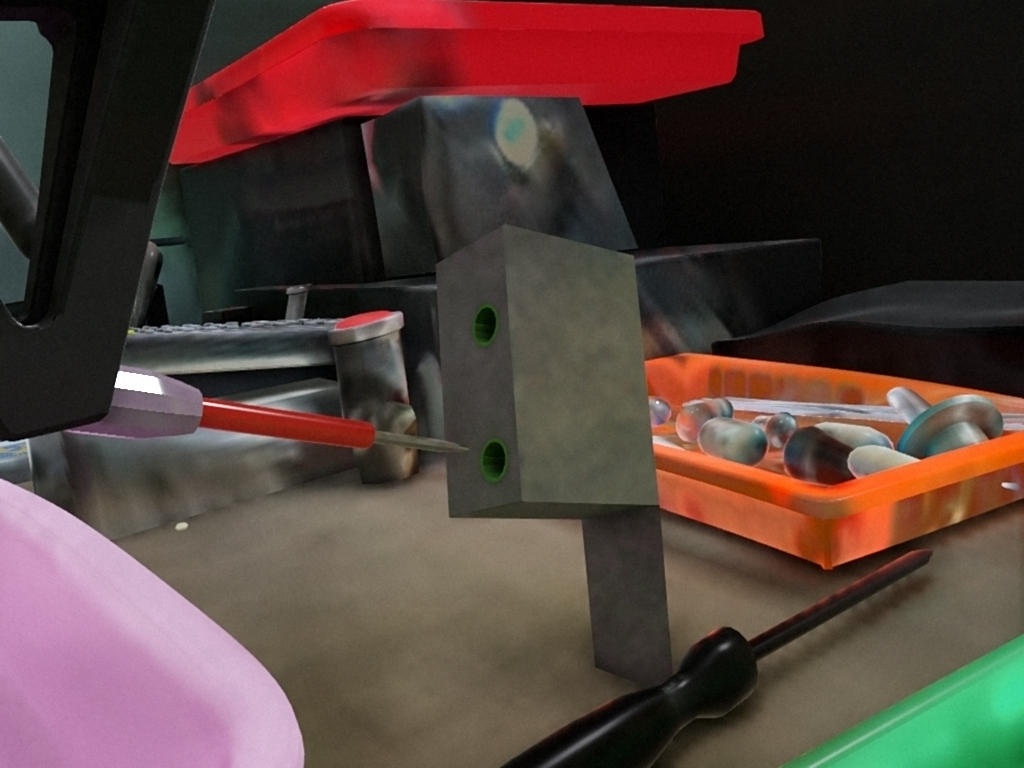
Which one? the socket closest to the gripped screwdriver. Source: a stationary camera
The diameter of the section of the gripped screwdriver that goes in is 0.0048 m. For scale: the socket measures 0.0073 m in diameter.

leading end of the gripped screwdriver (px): (467,449)
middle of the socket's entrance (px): (493,460)
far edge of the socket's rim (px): (482,459)
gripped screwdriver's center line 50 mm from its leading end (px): (218,415)
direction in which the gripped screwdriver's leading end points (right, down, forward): [0.77, 0.15, 0.62]
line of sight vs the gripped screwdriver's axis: 53°
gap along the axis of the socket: 6.1 mm
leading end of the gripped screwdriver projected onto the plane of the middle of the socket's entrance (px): (492,451)
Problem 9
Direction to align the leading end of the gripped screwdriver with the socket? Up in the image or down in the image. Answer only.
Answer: down
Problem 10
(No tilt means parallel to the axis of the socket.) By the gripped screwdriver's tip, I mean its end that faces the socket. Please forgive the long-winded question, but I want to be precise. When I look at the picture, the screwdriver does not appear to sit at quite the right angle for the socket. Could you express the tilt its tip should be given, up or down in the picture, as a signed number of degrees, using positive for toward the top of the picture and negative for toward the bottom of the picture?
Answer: +3°
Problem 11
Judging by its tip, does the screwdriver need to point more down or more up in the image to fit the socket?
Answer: up
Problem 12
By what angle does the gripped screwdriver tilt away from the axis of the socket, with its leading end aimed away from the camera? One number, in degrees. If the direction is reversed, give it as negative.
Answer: 1
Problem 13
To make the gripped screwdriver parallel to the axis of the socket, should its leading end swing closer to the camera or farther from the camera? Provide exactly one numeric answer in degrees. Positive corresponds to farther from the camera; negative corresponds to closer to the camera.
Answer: -1
